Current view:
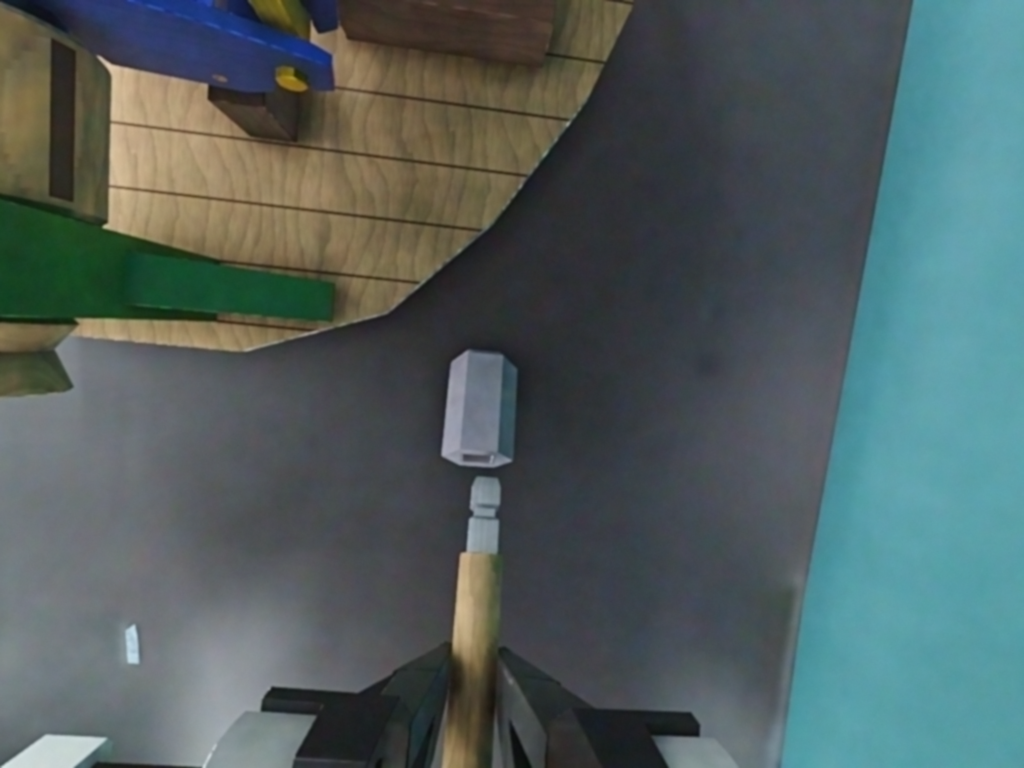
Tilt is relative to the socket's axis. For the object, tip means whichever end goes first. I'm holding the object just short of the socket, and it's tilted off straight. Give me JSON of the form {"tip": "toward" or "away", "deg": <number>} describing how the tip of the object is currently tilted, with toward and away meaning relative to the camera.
{"tip": "away", "deg": 3}

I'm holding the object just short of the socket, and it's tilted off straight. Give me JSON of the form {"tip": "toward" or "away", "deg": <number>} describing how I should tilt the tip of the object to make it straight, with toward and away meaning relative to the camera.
{"tip": "toward", "deg": 3}

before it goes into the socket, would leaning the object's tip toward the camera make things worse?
no

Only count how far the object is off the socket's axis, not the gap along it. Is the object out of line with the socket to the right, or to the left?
right

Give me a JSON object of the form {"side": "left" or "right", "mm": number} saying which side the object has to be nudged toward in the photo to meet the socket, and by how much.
{"side": "left", "mm": 3.9}

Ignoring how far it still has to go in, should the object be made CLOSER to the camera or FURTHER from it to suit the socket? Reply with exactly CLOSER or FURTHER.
FURTHER
